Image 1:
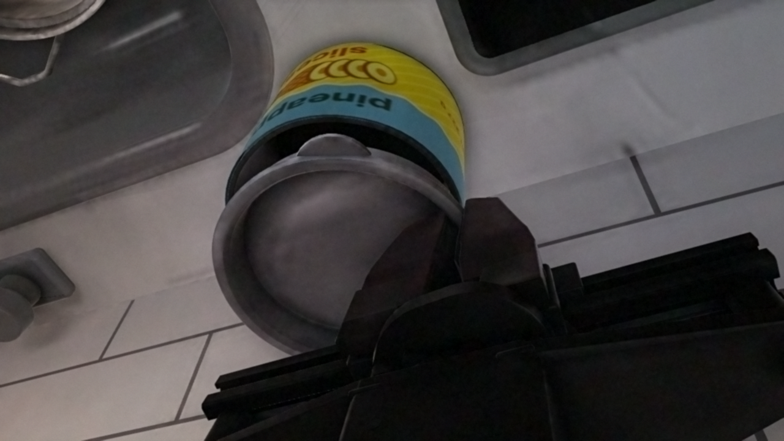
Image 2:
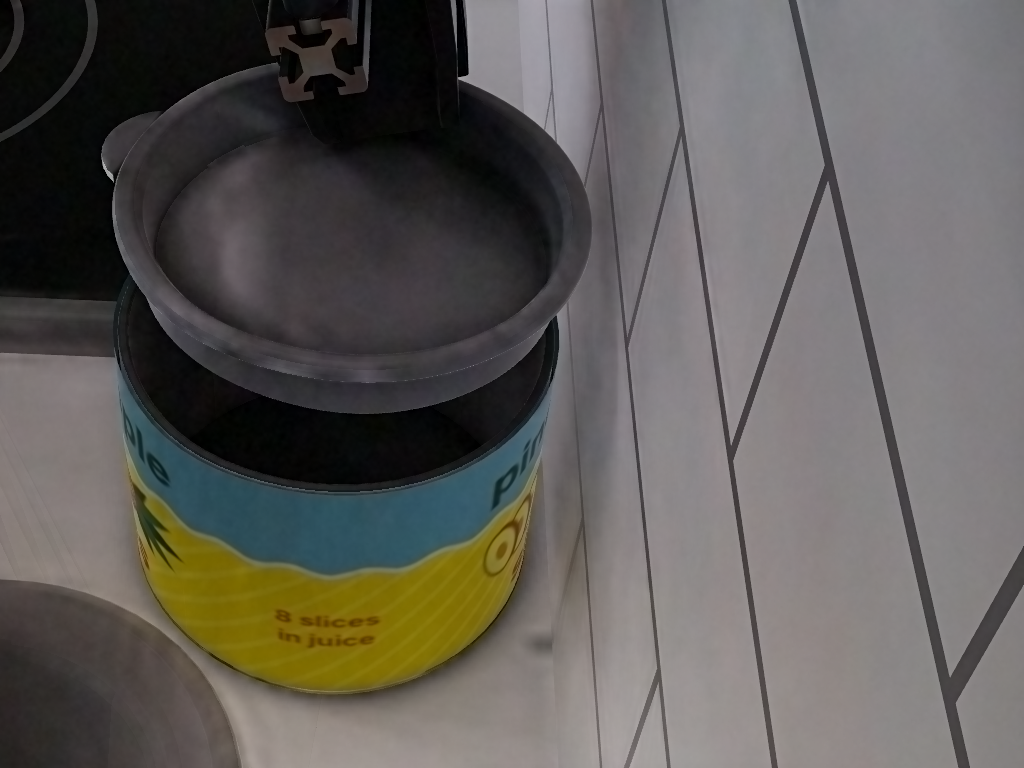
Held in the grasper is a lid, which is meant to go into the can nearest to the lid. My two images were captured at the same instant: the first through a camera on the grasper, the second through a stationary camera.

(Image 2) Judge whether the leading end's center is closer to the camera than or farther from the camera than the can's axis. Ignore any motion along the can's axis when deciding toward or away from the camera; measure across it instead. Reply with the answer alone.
Farther
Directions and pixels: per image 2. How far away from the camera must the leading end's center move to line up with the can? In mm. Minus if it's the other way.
-3.4
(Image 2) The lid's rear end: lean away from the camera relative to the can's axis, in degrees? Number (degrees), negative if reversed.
1.6
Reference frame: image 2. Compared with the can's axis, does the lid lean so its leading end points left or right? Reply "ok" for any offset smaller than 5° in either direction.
ok
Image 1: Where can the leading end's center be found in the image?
(352,247)
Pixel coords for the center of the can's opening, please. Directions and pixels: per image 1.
(343,224)
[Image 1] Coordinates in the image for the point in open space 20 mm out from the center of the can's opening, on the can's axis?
(330,273)
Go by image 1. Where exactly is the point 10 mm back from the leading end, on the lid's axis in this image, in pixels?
(348,272)
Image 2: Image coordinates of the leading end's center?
(352,263)
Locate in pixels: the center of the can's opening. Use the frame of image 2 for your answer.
(339,323)
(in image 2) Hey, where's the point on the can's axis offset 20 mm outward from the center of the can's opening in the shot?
(341,223)
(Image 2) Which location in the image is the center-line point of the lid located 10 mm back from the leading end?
(355,211)
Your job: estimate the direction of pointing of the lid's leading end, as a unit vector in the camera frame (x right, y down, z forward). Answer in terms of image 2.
[-0.10, 0.68, 0.73]
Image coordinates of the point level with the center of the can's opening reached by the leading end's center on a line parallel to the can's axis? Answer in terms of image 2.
(351,307)
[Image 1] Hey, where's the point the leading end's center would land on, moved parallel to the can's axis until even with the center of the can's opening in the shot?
(357,226)
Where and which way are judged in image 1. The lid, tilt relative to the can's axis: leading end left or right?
Left
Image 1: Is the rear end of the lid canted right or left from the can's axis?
Right
